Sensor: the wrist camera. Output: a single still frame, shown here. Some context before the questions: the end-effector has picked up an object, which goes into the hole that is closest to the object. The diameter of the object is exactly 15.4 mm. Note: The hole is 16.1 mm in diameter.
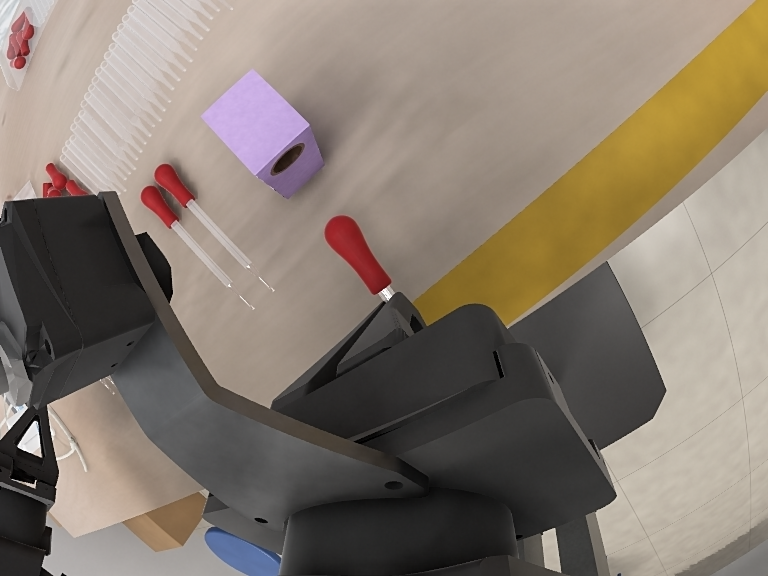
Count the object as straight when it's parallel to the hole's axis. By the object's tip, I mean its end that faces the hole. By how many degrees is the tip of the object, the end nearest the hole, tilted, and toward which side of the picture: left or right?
7° to the right
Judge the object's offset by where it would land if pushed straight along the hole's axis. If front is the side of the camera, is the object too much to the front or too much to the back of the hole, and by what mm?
Too much to the back, 4 mm.
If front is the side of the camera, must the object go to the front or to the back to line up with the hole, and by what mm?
To the front, 4 mm.
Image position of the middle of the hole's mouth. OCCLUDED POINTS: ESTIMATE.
x=287, y=159
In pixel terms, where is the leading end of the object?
x=331, y=218
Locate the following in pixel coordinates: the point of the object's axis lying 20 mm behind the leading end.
x=358, y=255
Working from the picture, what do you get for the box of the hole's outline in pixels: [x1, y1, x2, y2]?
[273, 145, 301, 172]
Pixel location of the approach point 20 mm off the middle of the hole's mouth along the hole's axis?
x=318, y=191
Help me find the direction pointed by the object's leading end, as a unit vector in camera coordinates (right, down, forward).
[-0.59, -0.80, -0.12]
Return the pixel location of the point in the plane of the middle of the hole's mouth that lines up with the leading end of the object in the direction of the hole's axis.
x=283, y=167
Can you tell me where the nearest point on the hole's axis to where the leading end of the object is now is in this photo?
x=337, y=211
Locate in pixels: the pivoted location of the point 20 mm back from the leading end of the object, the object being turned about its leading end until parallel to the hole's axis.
x=362, y=252
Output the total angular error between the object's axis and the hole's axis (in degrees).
7
